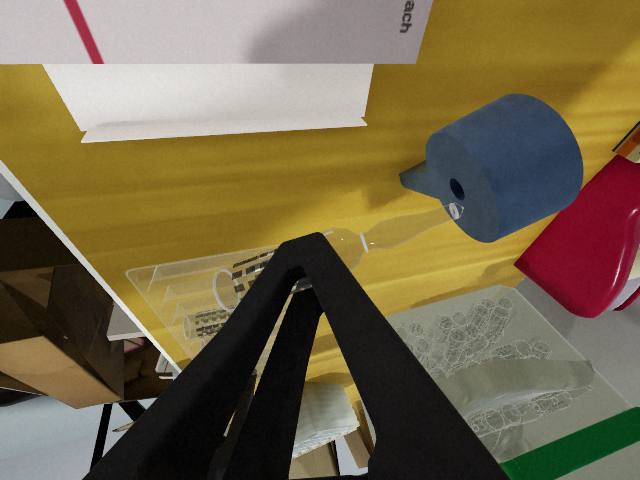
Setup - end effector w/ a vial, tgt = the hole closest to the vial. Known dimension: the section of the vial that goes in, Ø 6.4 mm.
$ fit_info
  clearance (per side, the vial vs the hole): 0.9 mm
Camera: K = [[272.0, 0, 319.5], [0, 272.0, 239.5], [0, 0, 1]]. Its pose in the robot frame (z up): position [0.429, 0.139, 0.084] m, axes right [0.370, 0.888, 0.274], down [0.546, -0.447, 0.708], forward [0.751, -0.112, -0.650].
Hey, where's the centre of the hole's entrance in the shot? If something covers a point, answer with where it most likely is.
(456, 189)

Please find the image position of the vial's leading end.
(463, 207)

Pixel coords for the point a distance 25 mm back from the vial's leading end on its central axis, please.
(384, 235)

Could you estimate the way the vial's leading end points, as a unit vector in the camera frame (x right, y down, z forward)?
[0.93, -0.33, -0.18]

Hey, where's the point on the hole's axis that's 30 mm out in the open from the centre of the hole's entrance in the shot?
(374, 230)

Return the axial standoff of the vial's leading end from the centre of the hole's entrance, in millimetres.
3

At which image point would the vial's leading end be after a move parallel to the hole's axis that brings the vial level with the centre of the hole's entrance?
(474, 202)

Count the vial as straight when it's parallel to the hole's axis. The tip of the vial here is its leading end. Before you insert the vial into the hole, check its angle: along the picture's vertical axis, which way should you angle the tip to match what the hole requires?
Up

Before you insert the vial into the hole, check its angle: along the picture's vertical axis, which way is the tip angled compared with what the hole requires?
Down

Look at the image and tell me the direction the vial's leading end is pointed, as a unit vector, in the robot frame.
[0.03, 0.99, 0.13]

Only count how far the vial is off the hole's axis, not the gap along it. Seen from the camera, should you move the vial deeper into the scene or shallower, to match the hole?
Deeper

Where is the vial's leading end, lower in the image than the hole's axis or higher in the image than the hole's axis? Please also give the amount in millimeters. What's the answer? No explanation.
6 mm lower

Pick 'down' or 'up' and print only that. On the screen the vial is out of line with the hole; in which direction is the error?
down

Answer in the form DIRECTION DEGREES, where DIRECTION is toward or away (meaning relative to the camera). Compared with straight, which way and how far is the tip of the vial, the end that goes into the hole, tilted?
toward 3.3

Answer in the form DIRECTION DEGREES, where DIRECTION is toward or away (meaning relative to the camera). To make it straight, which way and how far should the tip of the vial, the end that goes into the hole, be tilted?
away 3.3

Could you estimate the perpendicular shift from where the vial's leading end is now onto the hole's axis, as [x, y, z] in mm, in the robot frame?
[1.8, 0.0, -8.8]

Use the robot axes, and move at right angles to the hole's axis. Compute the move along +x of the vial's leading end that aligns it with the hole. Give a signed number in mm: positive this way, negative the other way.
2
